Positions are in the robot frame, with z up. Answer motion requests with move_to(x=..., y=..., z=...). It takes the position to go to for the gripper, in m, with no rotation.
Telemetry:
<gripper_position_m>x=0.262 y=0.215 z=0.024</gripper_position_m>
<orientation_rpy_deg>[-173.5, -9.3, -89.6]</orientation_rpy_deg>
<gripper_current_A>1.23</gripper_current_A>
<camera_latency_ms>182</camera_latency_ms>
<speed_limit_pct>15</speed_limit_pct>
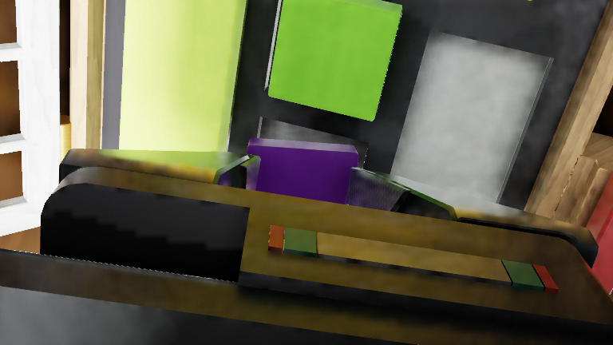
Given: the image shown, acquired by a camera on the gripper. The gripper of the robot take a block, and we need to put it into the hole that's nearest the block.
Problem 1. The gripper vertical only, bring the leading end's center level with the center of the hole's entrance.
move_to(x=0.262, y=0.215, z=0.015)

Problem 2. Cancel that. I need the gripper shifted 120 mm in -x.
move_to(x=0.142, y=0.215, z=0.024)

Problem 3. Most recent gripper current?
1.23 A
